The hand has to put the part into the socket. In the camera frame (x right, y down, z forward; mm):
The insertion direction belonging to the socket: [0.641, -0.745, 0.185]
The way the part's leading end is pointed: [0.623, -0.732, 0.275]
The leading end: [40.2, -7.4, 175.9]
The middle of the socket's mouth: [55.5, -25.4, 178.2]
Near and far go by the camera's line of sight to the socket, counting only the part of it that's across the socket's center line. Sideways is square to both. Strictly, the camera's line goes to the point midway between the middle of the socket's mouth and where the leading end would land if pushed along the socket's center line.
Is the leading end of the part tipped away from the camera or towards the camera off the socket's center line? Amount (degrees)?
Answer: 5.2° away
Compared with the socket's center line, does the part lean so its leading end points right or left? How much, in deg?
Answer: 1.1° left
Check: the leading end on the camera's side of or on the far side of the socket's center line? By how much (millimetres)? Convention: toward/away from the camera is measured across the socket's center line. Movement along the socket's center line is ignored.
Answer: 2.1 mm to the far side
